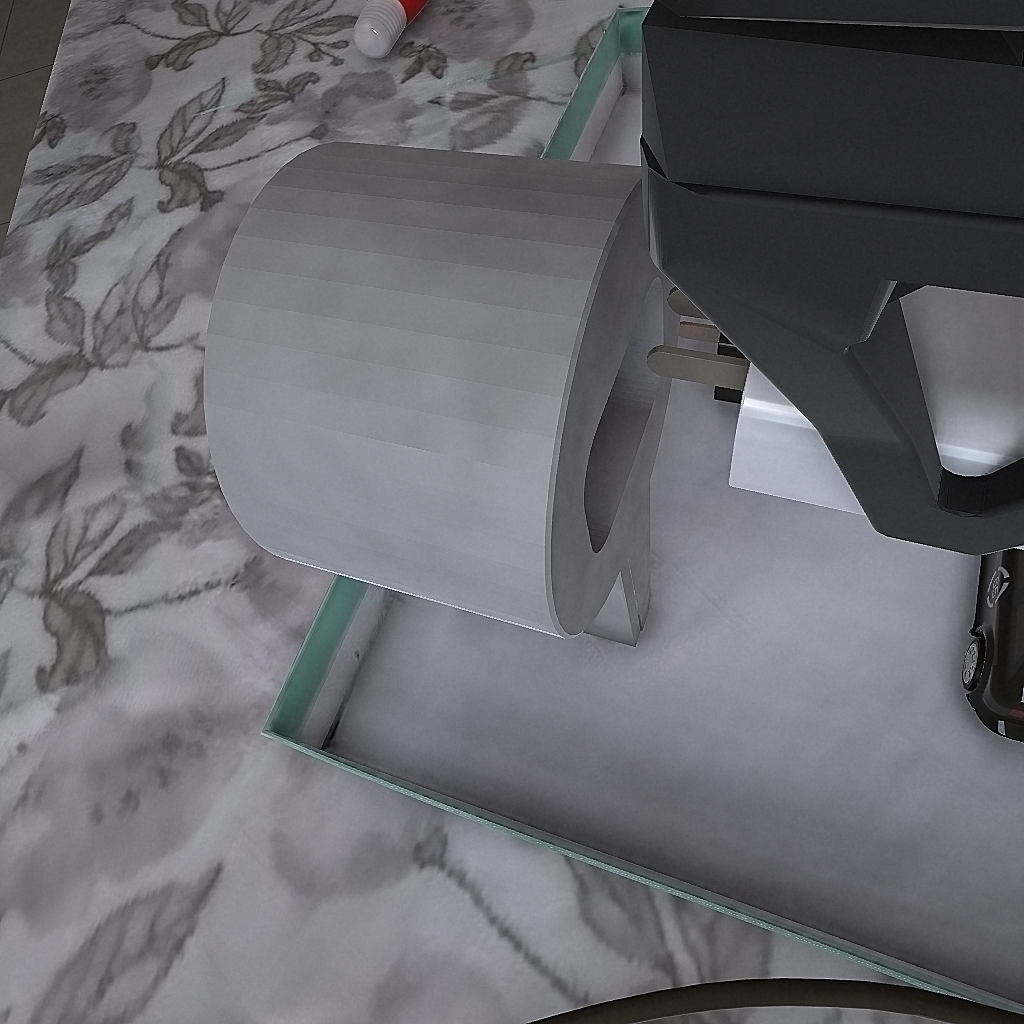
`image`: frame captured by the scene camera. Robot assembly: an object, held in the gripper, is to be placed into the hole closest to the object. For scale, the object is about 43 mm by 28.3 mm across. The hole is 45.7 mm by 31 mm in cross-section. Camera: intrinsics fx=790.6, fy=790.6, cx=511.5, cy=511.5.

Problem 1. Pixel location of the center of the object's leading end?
(657, 327)
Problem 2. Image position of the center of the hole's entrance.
(628, 416)
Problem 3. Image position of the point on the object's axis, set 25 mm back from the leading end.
(819, 353)
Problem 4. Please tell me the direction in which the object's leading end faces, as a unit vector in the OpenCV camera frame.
[-0.93, -0.23, 0.30]
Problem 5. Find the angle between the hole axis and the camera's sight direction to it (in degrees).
78
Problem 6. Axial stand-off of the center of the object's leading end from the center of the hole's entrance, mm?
2.8 mm
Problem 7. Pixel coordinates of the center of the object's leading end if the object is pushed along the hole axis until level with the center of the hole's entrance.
(640, 324)
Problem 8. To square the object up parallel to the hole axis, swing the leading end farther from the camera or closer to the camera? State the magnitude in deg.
1° farther
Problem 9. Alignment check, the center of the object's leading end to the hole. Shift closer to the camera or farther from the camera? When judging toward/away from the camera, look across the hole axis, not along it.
farther
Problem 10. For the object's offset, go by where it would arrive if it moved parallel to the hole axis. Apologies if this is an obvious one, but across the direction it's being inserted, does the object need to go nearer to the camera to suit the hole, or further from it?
further
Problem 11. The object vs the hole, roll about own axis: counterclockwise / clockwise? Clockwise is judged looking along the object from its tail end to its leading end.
counterclockwise
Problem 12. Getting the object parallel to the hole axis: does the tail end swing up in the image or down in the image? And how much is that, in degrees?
1° up
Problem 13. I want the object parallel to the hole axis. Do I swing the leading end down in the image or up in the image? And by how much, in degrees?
1° down
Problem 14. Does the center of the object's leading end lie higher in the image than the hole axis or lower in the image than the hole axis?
higher
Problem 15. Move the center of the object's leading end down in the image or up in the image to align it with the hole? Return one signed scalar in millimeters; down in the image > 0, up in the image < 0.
15.1
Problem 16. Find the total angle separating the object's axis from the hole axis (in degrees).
1
